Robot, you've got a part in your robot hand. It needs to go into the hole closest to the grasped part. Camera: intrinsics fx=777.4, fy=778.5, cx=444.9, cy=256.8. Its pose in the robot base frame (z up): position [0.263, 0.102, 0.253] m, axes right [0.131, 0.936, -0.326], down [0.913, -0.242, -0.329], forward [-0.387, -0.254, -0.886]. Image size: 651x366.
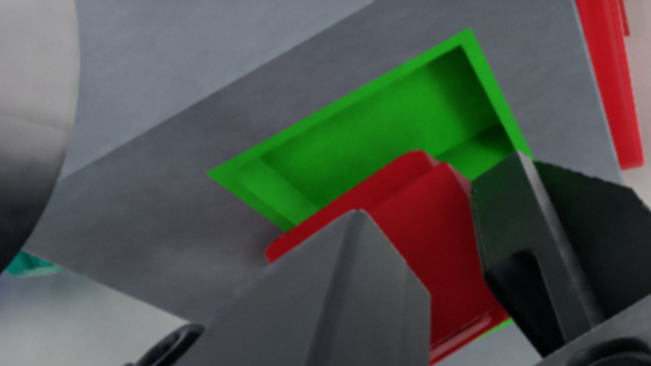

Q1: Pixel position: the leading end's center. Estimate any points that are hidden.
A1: (367, 211)
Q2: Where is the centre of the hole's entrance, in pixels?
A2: (392, 169)
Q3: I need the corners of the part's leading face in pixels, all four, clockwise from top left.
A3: (254, 252), (416, 143), (460, 177), (329, 263)
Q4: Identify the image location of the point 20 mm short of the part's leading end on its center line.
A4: (435, 328)
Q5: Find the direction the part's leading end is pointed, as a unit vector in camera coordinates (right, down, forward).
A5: [-0.51, -0.84, 0.18]
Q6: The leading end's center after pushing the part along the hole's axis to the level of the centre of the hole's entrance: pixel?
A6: (353, 175)
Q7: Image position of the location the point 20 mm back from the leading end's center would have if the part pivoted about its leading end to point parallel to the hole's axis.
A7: (411, 329)
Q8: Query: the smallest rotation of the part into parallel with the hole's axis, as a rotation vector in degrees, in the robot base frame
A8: [4, -16, -5]
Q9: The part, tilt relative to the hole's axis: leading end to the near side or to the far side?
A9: Near side
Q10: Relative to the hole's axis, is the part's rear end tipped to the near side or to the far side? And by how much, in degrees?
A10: Far side, 15 deg
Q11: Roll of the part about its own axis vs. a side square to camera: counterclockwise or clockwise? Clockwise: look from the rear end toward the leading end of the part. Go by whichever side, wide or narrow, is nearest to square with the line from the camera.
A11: Counterclockwise
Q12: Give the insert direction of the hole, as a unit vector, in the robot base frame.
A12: [-0.97, -0.23, 0.00]
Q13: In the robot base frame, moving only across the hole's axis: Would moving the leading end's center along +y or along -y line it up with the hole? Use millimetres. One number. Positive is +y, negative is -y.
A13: 5
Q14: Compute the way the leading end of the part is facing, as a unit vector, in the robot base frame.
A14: [-0.91, -0.31, 0.28]
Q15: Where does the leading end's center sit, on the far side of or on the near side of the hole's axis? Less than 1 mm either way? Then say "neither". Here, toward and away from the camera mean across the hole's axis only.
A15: Near side
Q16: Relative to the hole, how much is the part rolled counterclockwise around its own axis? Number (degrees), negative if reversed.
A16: 3
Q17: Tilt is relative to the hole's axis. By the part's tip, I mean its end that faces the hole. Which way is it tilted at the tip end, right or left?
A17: left
